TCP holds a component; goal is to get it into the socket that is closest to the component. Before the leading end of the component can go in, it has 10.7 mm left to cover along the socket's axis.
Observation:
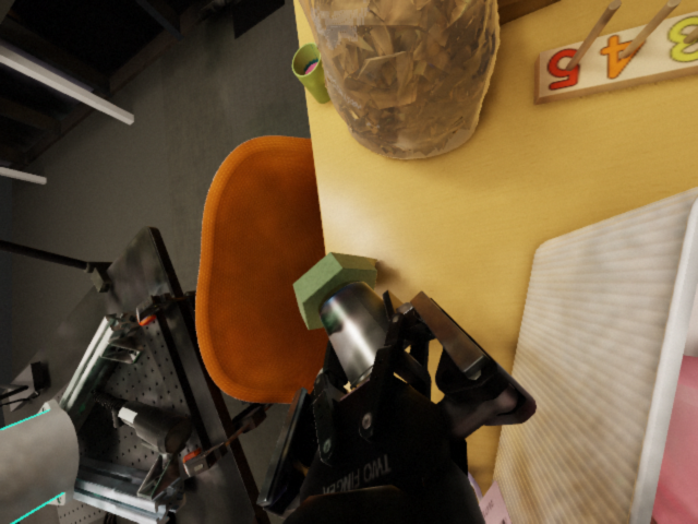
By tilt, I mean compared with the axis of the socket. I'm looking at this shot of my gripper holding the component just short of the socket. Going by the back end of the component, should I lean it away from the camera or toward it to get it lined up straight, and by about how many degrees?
Toward the camera, 10°
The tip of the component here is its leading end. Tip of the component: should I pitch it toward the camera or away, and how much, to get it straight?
Away, 10°
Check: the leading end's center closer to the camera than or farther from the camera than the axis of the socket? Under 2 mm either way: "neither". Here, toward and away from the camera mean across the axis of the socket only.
closer
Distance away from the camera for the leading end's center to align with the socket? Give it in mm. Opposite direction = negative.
19
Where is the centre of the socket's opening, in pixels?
(343, 300)
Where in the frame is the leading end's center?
(343, 300)
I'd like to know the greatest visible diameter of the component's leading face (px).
57 px
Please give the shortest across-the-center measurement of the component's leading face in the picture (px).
21 px
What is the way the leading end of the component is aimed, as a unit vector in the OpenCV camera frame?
[-0.55, -0.68, 0.48]
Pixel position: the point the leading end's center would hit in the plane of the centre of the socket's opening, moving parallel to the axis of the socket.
(337, 292)
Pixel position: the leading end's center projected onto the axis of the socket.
(348, 308)
